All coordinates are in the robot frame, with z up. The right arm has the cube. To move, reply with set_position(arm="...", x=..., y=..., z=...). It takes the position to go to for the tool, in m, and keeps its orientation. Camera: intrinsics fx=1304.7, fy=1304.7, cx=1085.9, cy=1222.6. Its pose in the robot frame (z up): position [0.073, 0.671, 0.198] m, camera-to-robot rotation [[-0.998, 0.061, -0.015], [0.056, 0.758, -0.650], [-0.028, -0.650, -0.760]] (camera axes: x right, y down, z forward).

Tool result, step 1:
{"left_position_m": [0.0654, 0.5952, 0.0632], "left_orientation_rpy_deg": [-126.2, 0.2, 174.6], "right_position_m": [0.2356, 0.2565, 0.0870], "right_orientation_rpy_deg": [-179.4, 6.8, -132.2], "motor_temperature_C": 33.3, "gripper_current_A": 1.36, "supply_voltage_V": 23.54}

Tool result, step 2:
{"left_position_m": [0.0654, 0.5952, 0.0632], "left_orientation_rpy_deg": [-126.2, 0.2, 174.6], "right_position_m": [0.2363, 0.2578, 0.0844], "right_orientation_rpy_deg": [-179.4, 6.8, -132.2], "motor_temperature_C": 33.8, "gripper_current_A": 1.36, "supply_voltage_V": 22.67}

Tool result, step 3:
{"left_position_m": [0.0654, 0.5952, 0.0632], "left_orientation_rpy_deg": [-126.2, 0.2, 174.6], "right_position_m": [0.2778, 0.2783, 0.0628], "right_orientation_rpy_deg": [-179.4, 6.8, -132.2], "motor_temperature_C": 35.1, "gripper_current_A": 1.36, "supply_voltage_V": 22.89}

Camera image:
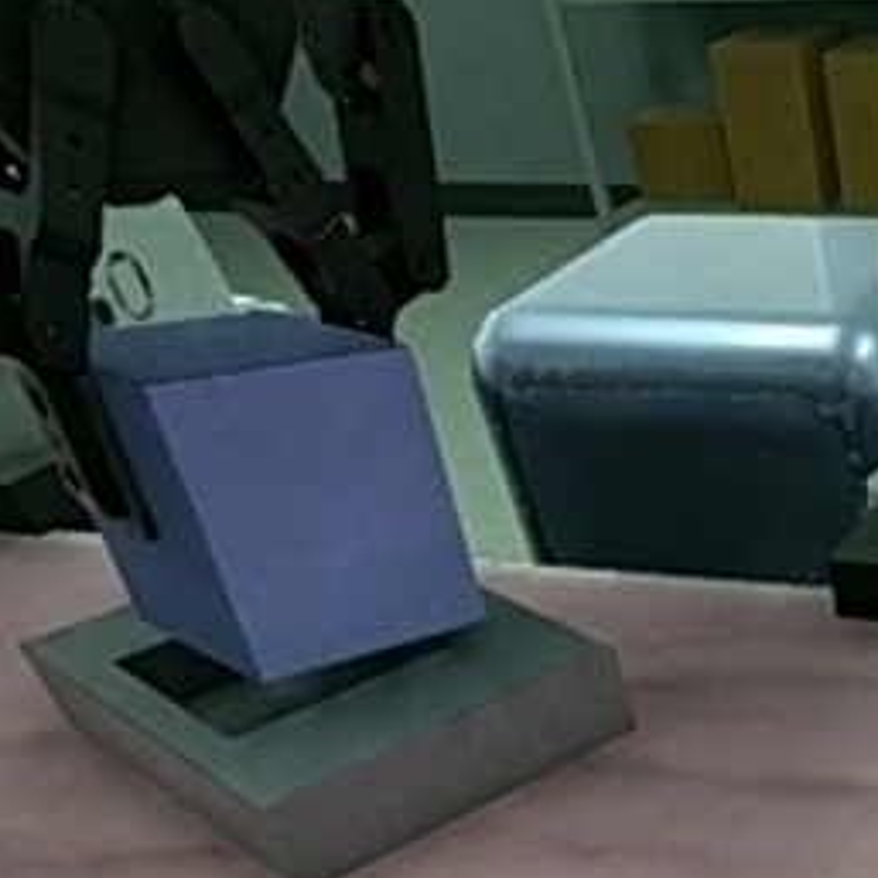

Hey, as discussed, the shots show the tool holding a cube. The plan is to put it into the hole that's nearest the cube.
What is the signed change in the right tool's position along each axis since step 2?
[0.0415, 0.0205, -0.0216]
